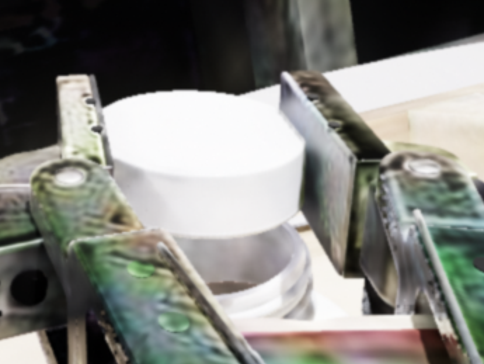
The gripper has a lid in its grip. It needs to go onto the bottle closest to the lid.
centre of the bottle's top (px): (210, 247)
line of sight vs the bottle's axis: 59°
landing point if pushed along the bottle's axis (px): (205, 256)

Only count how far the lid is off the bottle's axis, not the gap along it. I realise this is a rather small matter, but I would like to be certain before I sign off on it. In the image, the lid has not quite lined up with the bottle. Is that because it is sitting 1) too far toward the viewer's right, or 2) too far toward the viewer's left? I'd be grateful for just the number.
2

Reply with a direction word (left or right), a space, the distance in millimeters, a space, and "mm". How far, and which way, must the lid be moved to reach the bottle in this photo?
right 1.3 mm
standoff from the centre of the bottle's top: 15.4 mm
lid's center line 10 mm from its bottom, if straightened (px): (185, 136)

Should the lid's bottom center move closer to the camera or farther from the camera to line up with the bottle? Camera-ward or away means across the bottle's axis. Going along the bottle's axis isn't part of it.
farther

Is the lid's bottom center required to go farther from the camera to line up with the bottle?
yes
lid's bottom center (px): (193, 184)
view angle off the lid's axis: 64°
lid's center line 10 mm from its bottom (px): (194, 135)

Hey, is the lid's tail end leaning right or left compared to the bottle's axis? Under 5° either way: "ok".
right

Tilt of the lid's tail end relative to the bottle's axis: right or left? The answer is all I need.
right
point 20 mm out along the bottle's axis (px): (195, 154)
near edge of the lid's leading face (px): (202, 239)
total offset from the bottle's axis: 3.4 mm
